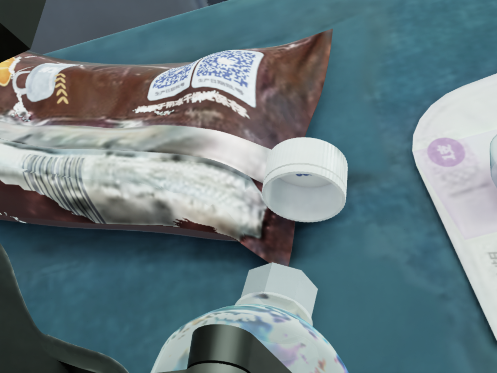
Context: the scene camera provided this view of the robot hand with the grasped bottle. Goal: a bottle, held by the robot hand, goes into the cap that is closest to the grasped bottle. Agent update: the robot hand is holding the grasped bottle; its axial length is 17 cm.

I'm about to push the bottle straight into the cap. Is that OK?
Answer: Not yet. Tilt the bottle's rear end 6° right and 8° away from the camera, pivoting on its leading end. Shift the bottle 4.1 mm right and 5.8 mm away from the camera. Then push it straight in.
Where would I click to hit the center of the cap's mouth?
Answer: [303, 197]
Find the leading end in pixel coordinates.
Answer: [280, 288]
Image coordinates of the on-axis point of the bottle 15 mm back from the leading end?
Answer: [271, 323]
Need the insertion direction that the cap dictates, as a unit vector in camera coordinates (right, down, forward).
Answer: [0.12, -0.78, 0.61]
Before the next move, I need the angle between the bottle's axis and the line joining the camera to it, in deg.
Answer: 51
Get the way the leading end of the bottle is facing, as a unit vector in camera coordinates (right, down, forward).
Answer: [0.22, -0.68, 0.70]
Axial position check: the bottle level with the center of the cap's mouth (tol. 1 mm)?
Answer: No
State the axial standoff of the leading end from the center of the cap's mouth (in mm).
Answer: 42.6
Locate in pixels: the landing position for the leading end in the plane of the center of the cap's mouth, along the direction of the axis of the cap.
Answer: [293, 186]
